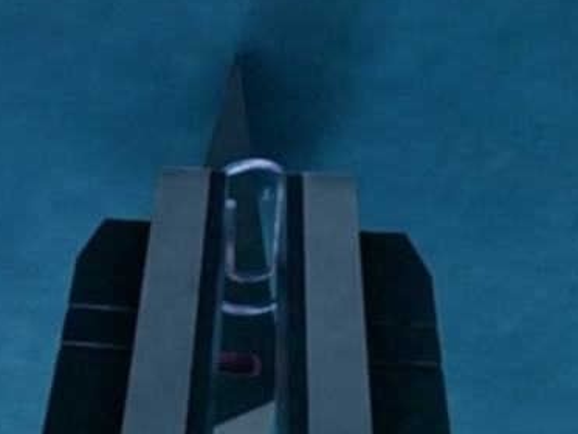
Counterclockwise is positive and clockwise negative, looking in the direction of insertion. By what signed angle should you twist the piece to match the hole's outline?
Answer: -9°

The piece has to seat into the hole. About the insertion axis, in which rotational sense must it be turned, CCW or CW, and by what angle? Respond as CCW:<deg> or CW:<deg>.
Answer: CW:9

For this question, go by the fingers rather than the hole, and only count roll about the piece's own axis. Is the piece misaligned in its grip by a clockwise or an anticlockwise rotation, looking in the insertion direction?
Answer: Anticlockwise

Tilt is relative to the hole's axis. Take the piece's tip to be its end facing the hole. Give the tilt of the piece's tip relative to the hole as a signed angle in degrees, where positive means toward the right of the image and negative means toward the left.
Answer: +3°

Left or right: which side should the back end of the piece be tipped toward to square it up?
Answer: Right

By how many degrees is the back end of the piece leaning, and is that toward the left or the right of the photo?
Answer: 3°, toward the left.

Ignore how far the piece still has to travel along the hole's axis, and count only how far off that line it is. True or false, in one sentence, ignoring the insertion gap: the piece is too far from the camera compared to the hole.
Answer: True, it is too far from the camera.

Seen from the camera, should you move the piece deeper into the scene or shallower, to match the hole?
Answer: Shallower

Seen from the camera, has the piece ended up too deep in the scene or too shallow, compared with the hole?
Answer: Too deep

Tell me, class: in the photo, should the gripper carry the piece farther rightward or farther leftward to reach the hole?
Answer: It should carry it farther leftward.
